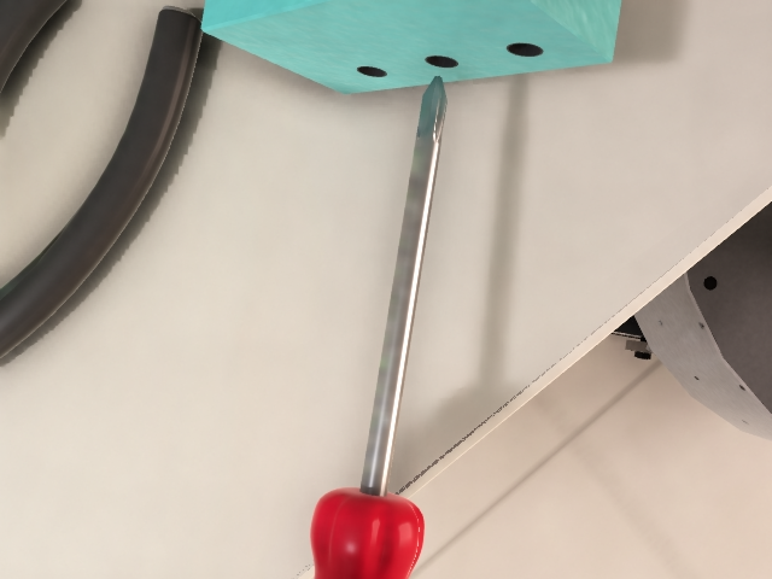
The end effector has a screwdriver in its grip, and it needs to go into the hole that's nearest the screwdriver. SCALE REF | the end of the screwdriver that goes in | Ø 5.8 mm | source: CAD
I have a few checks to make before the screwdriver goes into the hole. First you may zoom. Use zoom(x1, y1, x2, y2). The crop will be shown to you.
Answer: zoom(300, 0, 520, 220)
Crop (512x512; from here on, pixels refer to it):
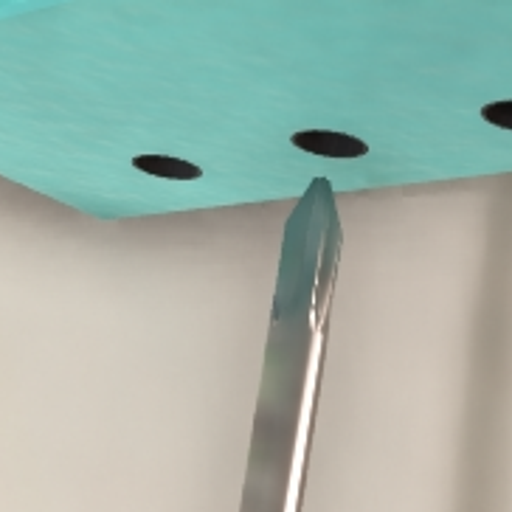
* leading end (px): [322, 179]
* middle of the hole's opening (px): [329, 144]
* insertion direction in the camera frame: [0.15, -0.99, 0.03]
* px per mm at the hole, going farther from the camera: 3.5
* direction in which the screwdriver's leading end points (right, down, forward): [0.16, -0.98, 0.12]
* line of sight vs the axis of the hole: 71.2°
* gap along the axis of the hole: 4.1 mm
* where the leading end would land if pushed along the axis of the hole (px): [328, 137]
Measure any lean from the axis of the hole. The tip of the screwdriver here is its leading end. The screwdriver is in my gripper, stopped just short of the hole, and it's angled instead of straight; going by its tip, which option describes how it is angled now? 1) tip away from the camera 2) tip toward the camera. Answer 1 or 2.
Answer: 1
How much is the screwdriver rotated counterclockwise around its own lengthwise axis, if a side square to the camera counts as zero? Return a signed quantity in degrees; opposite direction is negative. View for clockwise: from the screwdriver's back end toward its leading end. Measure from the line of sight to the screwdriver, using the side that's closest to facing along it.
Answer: 30.1
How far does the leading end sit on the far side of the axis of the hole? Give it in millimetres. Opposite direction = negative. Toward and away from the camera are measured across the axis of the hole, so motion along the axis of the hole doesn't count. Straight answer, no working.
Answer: -1.9
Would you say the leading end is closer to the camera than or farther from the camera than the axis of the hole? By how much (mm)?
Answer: closer, 1.9 mm
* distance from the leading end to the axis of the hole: 1.9 mm
